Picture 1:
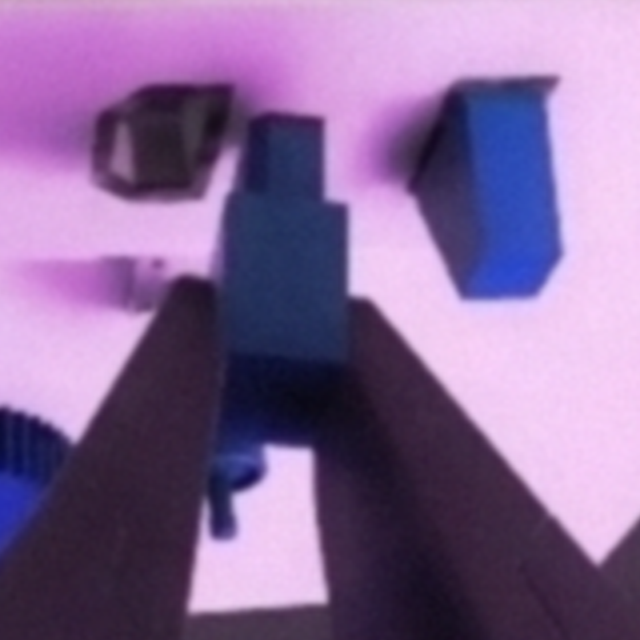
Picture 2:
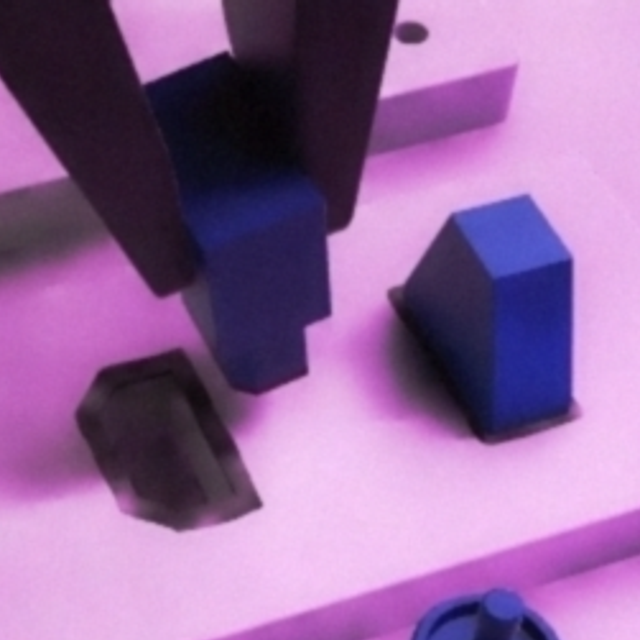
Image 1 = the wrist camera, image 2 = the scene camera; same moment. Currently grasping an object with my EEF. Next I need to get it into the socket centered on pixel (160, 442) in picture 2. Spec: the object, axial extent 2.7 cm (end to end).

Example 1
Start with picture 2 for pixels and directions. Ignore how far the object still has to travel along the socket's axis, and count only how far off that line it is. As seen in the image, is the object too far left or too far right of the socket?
Too far right

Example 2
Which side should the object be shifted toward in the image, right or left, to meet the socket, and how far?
Left, 7.6 mm

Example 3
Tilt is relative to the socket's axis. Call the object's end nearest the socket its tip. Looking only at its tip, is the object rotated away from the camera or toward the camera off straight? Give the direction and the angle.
Away from the camera, 6°

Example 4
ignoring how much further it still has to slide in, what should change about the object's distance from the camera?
make it closer

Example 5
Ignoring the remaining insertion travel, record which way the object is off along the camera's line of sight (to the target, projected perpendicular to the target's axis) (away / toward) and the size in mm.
Away, 10.7 mm

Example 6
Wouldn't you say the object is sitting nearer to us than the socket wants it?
No

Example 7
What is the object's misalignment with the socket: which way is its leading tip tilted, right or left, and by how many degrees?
Right, 8 degrees

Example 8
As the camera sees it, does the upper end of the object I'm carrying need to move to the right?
Yes
